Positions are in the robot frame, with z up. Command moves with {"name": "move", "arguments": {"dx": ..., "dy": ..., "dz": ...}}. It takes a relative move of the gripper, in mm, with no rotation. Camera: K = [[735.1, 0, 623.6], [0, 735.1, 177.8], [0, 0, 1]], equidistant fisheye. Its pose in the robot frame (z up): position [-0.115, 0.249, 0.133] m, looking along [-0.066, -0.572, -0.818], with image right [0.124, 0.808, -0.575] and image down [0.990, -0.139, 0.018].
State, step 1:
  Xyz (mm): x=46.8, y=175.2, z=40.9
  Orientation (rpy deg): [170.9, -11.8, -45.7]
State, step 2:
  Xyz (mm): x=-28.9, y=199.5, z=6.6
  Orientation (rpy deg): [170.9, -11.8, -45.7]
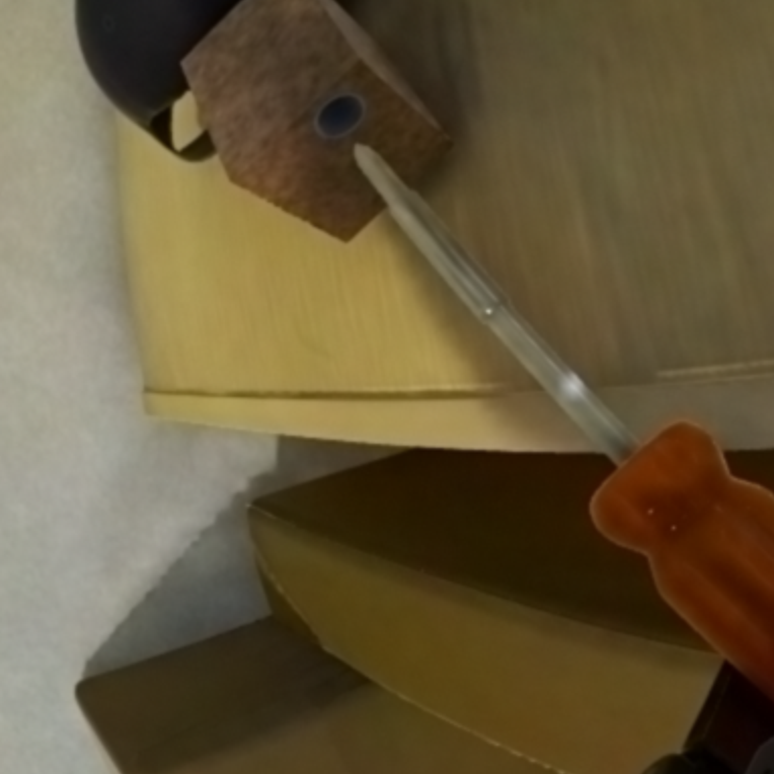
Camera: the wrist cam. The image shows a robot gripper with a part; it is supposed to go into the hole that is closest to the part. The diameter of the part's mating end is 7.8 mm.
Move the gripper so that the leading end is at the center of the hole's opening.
{"name": "move", "arguments": {"dx": -10.0, "dy": -12.7, "dz": -4.2}}
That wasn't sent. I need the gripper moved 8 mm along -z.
{"name": "move", "arguments": {"dx": 0.0, "dy": 0.0, "dz": -8.0}}
